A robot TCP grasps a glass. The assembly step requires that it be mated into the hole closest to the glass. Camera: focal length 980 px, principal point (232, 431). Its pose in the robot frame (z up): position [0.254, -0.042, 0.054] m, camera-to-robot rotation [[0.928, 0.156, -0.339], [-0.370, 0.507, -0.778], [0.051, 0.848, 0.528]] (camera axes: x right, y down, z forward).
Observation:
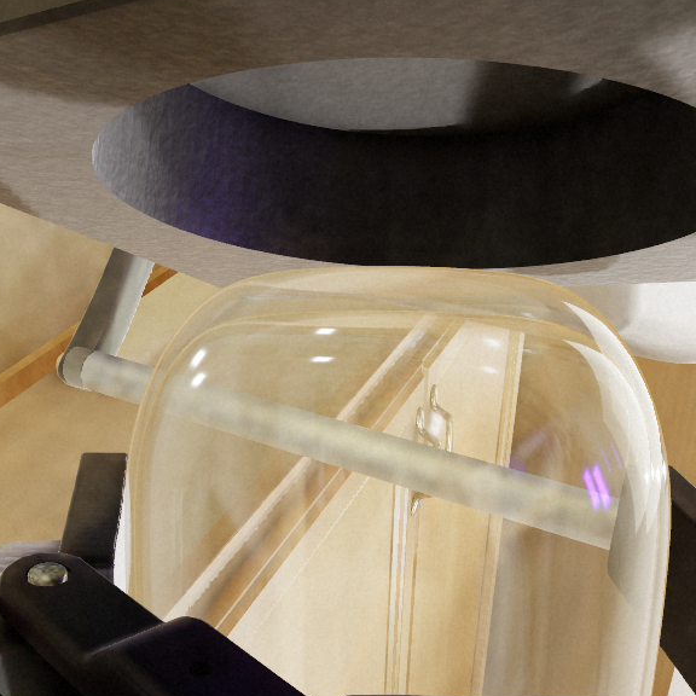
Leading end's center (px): (393, 282)
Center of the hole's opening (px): (405, 196)
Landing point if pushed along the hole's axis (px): (396, 240)
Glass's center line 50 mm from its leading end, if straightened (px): (369, 598)
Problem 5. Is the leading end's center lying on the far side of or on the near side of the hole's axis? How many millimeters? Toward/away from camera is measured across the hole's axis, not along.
Far side, 23 mm
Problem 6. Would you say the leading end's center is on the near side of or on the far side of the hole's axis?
Far side
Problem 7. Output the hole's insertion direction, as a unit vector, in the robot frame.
[-0.10, -0.58, -0.81]
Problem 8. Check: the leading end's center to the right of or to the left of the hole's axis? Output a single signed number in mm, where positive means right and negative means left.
-1
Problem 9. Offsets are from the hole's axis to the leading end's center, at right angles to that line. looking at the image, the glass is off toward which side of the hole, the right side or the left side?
the left side
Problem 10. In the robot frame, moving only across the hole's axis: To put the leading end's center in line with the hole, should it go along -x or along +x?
+x
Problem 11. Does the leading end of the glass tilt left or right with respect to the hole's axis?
Left
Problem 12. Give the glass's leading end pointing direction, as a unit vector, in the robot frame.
[-0.11, -0.48, -0.87]
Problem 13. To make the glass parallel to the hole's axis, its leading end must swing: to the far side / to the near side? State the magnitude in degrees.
Far side, 6.3°
